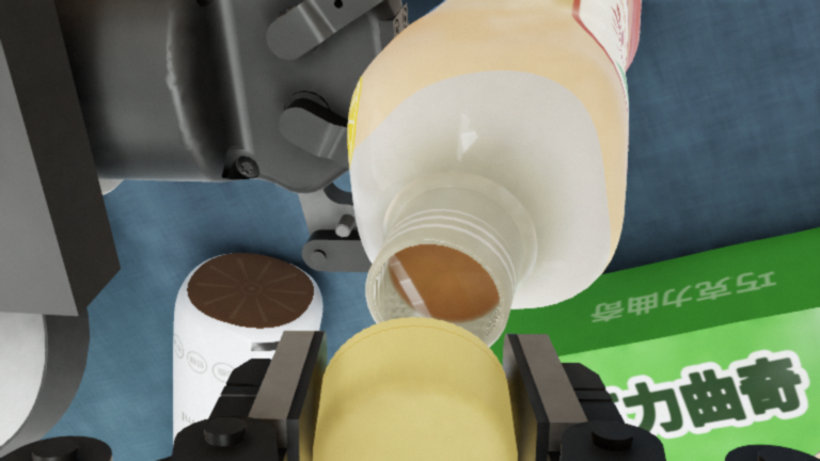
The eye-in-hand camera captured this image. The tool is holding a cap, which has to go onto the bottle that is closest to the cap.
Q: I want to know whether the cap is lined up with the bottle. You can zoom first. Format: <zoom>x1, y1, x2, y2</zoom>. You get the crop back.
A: <zoom>210, 61, 610, 461</zoom>
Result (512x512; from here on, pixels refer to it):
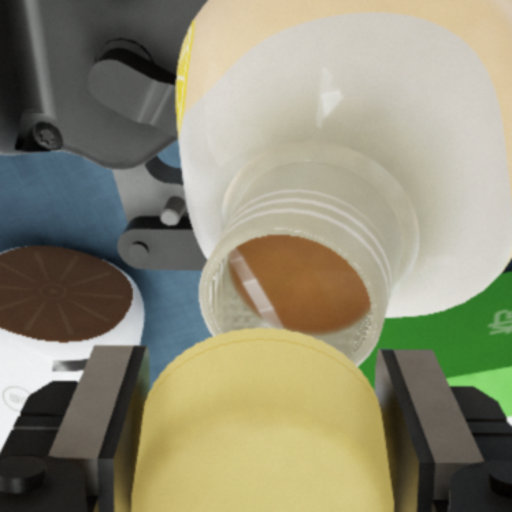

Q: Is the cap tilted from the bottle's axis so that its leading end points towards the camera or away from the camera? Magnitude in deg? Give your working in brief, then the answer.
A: Leading end at (261, 430)
10 mm back along its center line: (262, 479)
If it were straight, that would be at (243, 483)
The difference has a component of 8.6 px towards the camera
At about 6.12 px/mm, that's 8.6 / 6.12 = 1.4 mm
Its tail end leans asin(1.4 / 10) = 8° that way, so its leading end points away from the camera
=> Away, 8°

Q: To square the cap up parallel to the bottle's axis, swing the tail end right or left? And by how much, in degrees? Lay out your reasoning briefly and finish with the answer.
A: Leading end at (261, 430)
10 mm back along its center line: (262, 479)
If it were straight, that would be at (243, 483)
The difference has a component of 16.3 px right
At about 8.34 px/mm, that's 16.3 / 8.34 = 2.0 mm
Its tail end leans asin(2.0 / 10) = 12° that way, so its leading end points left
=> Left, 12°

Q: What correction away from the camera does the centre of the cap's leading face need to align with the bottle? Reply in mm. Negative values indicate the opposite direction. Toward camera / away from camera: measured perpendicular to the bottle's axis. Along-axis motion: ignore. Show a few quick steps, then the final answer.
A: Leading end at (261, 430), bottle at (289, 307)
Gap along the axis ≈ 17.4 mm
Pushed straight on, it lands at (289, 351)
Its miss has a component of 41.7 px away from the camera
Scale that way ≈ 5.82 px/mm
Offset = 41.7 / 5.82 = 7.2 mm
=> -7.2
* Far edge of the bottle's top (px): (264, 377)
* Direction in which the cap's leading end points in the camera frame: [0.00, -0.42, 0.91]
